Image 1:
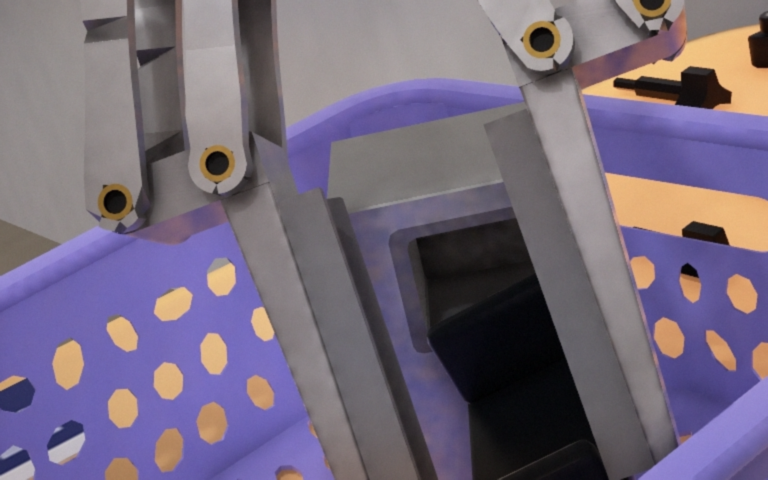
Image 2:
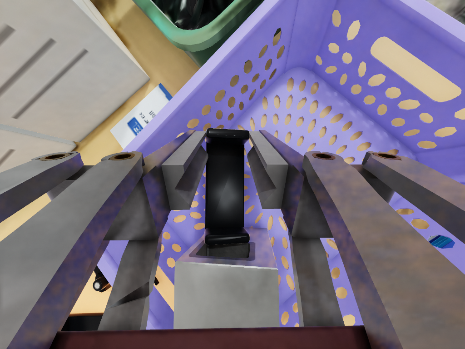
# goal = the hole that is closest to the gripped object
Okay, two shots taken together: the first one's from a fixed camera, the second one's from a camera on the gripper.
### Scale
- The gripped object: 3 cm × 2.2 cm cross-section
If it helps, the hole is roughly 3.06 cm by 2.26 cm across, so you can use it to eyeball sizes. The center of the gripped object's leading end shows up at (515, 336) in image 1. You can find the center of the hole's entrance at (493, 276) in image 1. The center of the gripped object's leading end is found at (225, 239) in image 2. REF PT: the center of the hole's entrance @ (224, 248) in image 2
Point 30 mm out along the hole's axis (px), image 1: (502, 345)
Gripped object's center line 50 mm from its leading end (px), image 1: (531, 462)
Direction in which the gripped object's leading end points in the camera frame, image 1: [0.02, -0.39, 0.92]
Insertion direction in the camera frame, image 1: [0.00, -0.40, 0.92]
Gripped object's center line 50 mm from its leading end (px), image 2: (226, 168)
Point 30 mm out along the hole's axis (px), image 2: (224, 199)
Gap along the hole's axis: 1.3 mm
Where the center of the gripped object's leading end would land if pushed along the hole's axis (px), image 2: (225, 241)
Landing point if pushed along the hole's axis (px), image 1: (515, 333)
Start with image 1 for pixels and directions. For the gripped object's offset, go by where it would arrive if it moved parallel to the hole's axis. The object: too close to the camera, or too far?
Too far
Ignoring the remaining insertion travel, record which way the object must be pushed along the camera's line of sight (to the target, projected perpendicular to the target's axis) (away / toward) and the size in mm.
Toward, 13.2 mm
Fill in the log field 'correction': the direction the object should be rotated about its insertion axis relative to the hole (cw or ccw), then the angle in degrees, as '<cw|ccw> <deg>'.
cw 17
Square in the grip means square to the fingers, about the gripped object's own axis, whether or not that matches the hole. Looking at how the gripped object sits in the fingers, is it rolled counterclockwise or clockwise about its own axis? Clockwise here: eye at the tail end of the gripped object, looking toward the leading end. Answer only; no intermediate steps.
Counterclockwise
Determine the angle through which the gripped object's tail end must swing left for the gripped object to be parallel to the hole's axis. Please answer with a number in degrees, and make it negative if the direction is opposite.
-1
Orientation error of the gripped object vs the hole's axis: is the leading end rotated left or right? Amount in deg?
Right, 1°
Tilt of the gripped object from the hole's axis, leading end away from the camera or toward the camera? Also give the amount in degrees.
Away, 1°
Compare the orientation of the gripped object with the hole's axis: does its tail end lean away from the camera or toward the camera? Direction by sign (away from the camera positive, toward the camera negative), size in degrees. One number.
-1
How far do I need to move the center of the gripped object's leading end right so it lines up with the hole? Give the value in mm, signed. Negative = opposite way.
-2.7
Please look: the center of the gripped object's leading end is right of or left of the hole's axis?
Right
